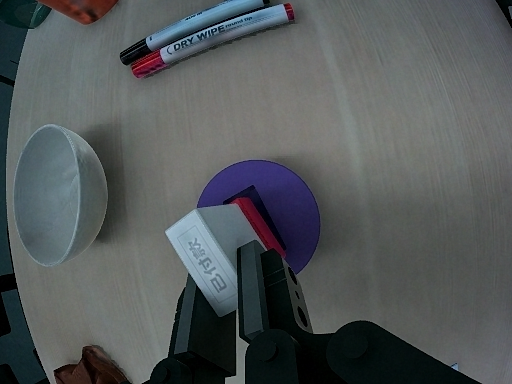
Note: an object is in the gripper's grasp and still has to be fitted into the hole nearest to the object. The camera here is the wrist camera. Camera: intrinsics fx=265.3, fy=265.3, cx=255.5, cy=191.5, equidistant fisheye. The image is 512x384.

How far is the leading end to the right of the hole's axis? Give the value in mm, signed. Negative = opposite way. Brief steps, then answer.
Leading end at x=254, y=234, hole at x=253, y=225
Gap along the axis ≈ 3.2 mm
Pushed straight in, it lands at x=255, y=233
Its miss has a component of 1.5 px right
Scale that way ≈ 1.73 px/mm
Offset = 1.5 / 1.73 = 0.9 mm
So: 0.9
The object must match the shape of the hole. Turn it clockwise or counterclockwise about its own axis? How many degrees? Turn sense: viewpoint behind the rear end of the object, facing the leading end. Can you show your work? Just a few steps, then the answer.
Across its leading end, its midline runs from x=235, y=205 to x=272, y=263
Matched to the hole, that would run from x=238, y=204 to x=269, y=264
So it's rolled about 6° counterclockwise
So: Clockwise, 6°
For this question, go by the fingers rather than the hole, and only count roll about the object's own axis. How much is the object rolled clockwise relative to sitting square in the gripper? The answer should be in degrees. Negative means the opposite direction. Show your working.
Across its leading end, its midline runs from x=235, y=205 to x=272, y=263
Square in the fingers, that would run from x=238, y=204 to x=269, y=264
So it's rolled about 6° counterclockwise
So: -6
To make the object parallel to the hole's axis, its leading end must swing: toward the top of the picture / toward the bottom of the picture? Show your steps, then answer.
Leading end at x=254, y=234
50 mm back along its center line: x=223, y=254
If it were straight, that would be at x=222, y=250
The difference has a component of 3.9 px toward the bottom of the picture
At about 2.63 px/mm, that's 3.9 / 2.63 = 1.5 mm
Its rear end leans asin(1.5 / 50) = 2° that way, so its leading end points toward the top of the picture
So: Down
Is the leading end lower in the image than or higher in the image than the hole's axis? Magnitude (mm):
Lower, 4.9 mm
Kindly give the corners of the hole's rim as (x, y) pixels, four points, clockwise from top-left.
x=222, y=201, x=253, y=184, x=287, y=249, x=254, y=264
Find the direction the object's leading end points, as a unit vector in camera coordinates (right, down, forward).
[0.22, 0.00, 0.98]
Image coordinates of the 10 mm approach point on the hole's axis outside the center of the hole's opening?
x=249, y=226
